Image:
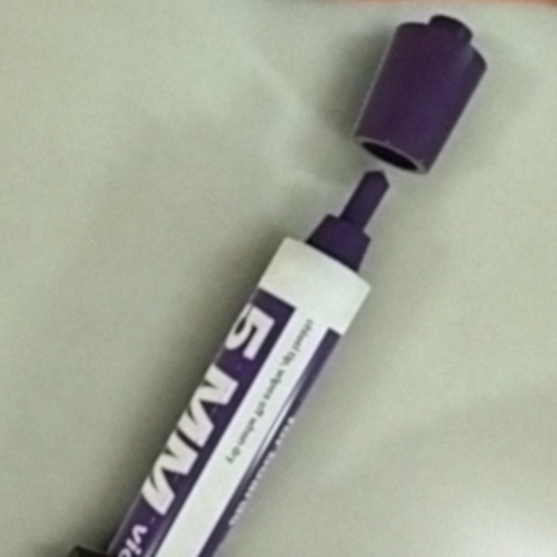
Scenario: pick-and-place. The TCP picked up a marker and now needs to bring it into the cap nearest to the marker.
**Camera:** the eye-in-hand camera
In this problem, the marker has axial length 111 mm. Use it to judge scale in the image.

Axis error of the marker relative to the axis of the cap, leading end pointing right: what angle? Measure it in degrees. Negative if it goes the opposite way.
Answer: 5
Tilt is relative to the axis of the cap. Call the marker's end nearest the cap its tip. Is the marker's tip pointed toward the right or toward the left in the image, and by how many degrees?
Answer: Toward the right, 5°
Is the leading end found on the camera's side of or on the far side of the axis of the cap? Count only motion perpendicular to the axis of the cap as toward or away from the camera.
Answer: Camera's side
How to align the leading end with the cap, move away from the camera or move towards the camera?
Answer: Away
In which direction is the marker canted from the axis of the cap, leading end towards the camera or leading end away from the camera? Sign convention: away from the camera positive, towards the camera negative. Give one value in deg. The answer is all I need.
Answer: 2
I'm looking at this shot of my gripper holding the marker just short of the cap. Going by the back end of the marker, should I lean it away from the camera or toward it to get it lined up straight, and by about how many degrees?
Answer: Away from the camera, 2°
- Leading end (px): [383, 169]
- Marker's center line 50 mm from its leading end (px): [238, 416]
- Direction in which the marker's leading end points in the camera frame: [0.50, -0.86, -0.04]
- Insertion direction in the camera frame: [0.43, -0.90, -0.07]
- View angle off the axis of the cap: 77°
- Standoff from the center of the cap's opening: 3.6 mm
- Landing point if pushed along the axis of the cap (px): [391, 151]
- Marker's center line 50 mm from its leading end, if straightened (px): [262, 427]
